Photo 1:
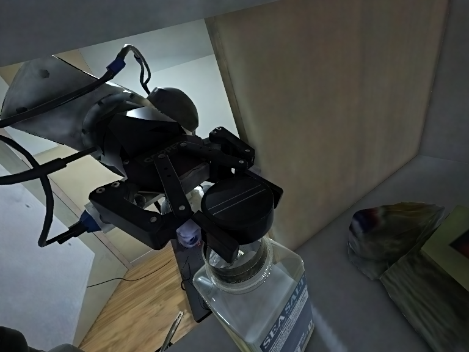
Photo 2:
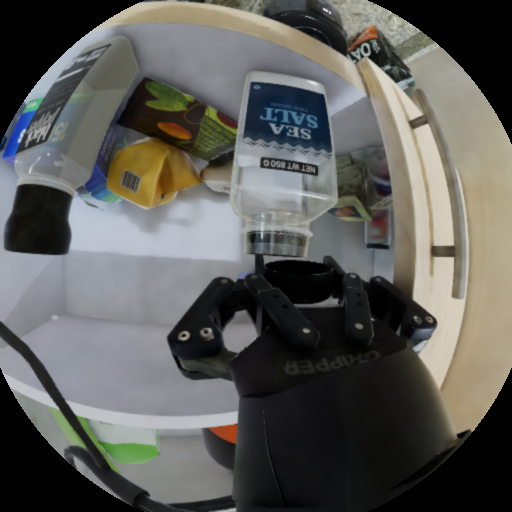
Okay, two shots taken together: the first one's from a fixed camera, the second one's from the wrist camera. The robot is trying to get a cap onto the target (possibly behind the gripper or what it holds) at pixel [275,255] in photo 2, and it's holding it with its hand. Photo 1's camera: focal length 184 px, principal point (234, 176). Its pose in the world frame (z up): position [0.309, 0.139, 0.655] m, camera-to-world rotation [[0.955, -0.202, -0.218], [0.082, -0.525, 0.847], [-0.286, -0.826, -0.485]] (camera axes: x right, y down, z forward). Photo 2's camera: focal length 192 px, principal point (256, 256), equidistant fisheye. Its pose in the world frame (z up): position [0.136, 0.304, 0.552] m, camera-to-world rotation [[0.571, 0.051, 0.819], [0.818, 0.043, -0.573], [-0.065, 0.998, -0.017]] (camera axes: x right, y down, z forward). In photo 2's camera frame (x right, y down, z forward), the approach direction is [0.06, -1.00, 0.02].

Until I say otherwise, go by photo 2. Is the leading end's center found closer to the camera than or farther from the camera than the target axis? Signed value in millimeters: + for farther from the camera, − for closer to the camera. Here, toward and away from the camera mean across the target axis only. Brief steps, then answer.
Photo 2: leading end at (298, 266), target at (275, 255)
Photo 1: leading end at (239, 216), target at (231, 240)
Let g be the gap along the axis, d the offset away from photo 2's camera, and s the offset to the right in photo 2
s ≈ 18.3 mm
In photo 2 it looks 7.2 mm out along the axis: 1.0 g + 0.03 d = 7.2
In photo 1 it looks 13.4 mm across the axis (right is positive): 0.64 d + 0.77 s = 13.4
Solving: g = 7.2 mm, d = -1.1 mm
So: -1.1

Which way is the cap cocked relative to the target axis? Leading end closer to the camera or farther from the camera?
Closer
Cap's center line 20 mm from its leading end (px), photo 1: (236, 197)
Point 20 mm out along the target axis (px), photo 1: (223, 221)
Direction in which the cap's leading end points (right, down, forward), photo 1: [0.12, 0.82, 0.56]
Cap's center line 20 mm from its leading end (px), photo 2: (296, 291)
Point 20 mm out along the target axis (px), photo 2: (273, 281)
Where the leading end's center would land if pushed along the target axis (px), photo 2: (299, 256)
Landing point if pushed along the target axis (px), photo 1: (241, 222)

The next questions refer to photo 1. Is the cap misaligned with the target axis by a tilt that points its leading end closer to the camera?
No
